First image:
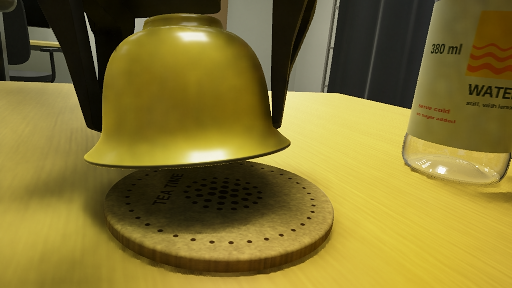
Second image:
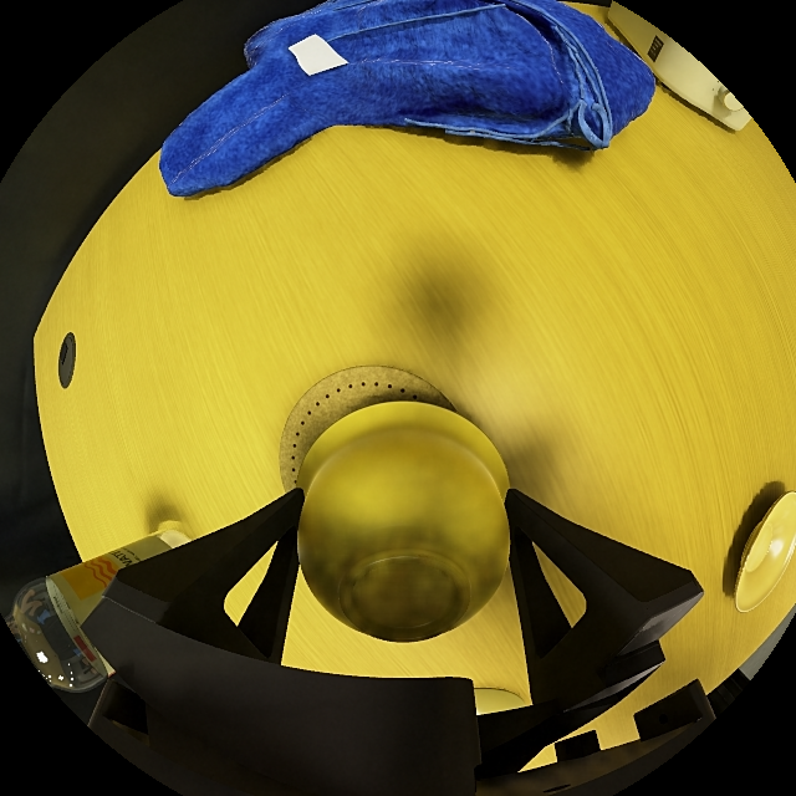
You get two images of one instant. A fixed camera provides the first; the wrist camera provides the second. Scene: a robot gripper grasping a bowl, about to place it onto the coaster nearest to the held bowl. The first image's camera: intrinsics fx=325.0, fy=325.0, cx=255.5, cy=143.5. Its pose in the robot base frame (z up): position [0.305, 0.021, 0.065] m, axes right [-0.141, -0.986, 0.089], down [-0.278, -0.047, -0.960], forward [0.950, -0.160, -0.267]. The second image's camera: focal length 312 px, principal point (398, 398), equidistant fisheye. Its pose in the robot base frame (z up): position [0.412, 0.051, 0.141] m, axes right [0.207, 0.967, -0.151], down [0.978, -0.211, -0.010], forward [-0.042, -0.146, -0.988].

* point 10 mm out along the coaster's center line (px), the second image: (363, 474)
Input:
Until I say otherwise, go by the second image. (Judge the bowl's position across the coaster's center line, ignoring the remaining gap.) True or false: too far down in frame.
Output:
True
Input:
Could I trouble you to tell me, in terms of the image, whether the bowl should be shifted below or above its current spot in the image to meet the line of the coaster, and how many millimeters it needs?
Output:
Above, 13.6 mm
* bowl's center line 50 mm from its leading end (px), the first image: (185, 38)
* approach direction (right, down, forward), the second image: [0.15, 0.01, 0.99]
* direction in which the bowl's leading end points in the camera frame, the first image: [0.04, 0.99, 0.15]
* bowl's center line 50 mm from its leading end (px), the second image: (402, 587)
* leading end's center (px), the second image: (403, 509)
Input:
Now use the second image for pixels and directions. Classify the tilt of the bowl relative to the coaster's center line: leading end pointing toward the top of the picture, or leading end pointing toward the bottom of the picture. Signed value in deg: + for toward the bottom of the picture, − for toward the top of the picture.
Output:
-6.4
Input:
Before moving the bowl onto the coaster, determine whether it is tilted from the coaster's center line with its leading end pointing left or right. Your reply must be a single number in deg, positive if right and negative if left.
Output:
-7.7
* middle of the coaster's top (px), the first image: (223, 192)
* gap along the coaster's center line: 13.8 mm
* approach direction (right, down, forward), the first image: [-0.09, 0.96, 0.27]
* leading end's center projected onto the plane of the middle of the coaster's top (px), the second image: (407, 499)
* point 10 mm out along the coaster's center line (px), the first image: (225, 170)
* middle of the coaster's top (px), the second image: (369, 469)
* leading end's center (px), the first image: (193, 149)
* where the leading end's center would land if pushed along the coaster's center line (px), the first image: (192, 176)
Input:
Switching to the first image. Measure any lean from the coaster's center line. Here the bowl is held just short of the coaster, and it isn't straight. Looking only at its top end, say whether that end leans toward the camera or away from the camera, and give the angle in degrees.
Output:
Away from the camera, 7.8°
